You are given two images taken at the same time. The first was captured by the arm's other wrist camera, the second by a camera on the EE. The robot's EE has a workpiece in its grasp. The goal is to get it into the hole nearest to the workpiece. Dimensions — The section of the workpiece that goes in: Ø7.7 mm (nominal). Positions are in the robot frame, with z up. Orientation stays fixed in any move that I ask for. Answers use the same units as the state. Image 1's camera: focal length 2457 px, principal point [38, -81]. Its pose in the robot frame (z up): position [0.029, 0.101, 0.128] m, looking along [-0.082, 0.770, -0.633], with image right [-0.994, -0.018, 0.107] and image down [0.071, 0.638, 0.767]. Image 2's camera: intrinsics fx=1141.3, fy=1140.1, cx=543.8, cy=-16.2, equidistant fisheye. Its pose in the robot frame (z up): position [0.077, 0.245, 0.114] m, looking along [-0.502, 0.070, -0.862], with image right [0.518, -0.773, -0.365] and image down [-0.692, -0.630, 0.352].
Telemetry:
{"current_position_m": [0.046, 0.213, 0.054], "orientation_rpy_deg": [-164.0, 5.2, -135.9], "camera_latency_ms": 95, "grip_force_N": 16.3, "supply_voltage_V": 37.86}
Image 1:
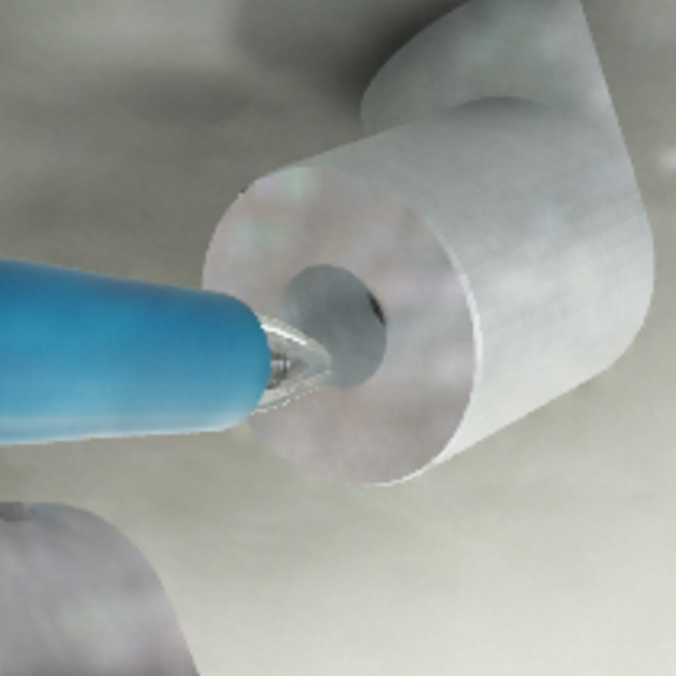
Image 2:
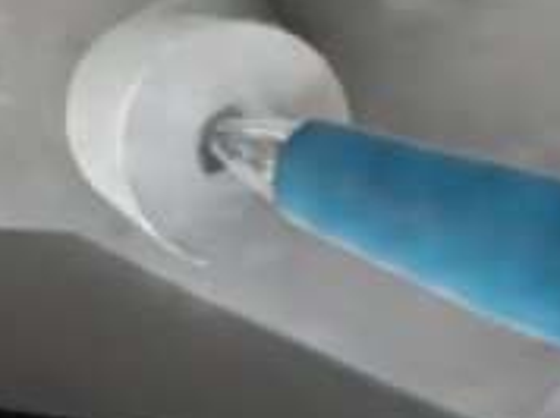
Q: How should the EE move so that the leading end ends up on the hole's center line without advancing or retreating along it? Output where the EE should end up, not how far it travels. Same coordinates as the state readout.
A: [0.046, 0.211, 0.052]
